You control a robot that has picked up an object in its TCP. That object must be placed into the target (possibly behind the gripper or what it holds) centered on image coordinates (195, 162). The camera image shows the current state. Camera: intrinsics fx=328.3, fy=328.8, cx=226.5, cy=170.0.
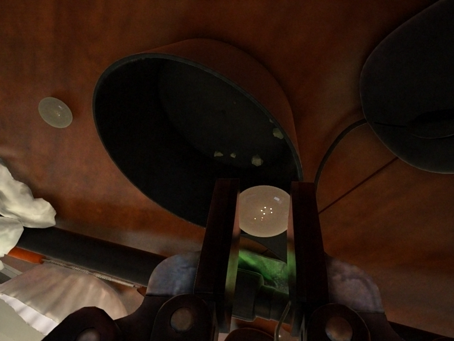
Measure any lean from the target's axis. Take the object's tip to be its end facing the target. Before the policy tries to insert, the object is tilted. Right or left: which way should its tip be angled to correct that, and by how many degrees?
Right, 11 degrees
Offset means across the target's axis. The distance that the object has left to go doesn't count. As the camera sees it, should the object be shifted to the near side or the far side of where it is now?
the far side
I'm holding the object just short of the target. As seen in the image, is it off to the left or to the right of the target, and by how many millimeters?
To the right, 28.3 mm
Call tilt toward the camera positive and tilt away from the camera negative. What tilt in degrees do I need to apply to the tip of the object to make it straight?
+5°
